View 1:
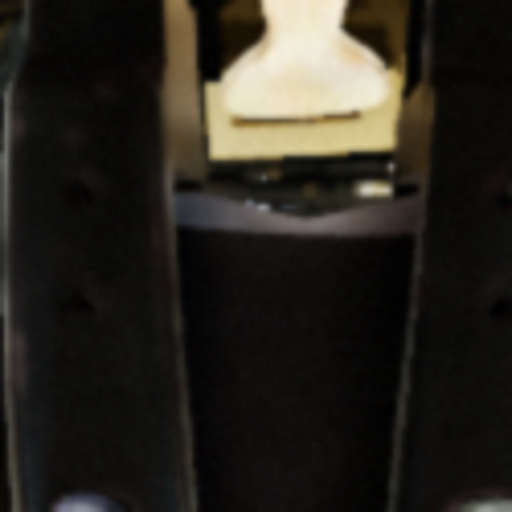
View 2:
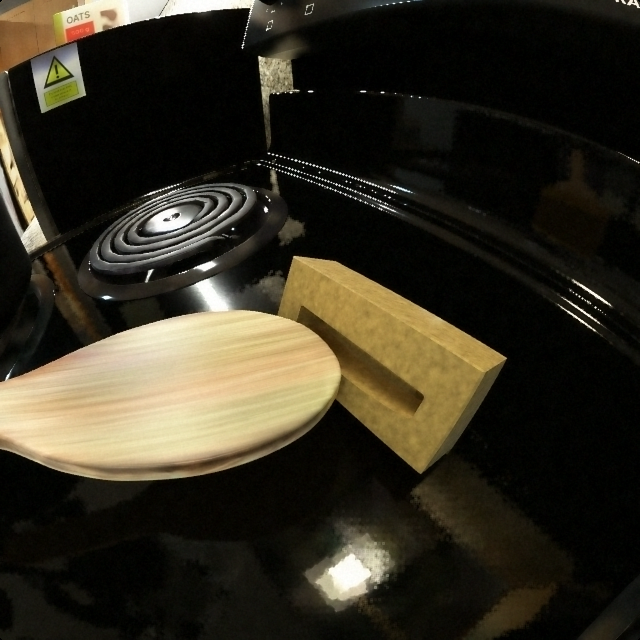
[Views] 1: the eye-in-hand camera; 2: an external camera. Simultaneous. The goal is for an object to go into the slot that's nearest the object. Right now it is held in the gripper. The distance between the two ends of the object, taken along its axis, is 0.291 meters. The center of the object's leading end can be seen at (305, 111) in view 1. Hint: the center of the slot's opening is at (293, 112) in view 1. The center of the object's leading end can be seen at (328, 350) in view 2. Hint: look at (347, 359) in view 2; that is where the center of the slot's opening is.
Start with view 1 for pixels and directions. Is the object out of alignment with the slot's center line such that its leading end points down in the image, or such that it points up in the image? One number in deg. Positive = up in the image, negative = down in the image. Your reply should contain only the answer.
-15
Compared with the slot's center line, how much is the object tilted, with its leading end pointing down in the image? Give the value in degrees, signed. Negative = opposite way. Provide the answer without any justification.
15
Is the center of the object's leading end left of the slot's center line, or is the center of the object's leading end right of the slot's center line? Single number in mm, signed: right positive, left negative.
5.4
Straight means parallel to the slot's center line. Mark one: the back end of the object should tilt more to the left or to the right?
left
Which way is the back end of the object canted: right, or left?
It's canted right.
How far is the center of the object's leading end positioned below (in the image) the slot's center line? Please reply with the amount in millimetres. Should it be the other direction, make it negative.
-0.4
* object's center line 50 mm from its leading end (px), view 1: (304, 85)
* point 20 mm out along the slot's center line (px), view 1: (281, 115)
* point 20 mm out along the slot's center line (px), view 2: (293, 369)
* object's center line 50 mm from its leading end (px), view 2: (153, 384)
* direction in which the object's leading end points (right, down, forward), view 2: [0.90, -0.15, 0.41]
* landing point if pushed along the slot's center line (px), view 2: (336, 349)
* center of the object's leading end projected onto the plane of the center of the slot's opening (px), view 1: (307, 111)
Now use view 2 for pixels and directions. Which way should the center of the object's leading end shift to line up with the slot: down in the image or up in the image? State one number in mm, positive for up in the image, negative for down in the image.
-3.5
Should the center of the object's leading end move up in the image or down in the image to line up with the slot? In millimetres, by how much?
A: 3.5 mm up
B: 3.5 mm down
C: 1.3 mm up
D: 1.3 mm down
B
